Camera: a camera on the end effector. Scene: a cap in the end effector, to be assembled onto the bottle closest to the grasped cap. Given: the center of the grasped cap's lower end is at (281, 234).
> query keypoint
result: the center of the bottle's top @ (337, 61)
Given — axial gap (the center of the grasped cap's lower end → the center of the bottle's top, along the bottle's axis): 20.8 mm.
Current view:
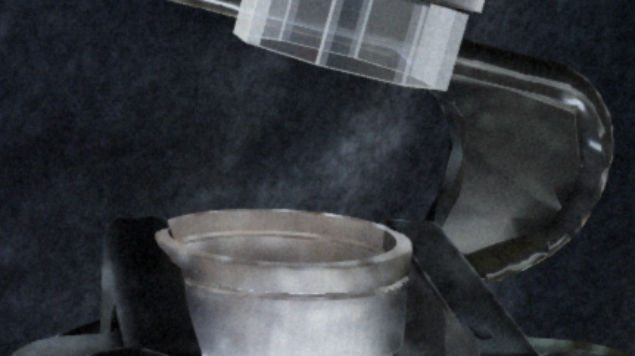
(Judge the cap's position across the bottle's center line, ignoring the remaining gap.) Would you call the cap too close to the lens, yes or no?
No
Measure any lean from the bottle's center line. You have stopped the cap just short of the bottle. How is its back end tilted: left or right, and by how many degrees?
Right, 13°
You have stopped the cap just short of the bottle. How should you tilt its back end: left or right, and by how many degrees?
Left, 13°
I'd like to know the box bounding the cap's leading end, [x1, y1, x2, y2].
[153, 208, 411, 266]
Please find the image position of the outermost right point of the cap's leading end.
(412, 243)
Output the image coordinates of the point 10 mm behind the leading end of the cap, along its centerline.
(278, 321)
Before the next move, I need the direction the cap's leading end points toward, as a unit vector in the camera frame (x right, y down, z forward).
[0.01, -0.99, -0.13]
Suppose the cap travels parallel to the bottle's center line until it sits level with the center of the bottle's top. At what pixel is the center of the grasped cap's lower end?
(330, 55)
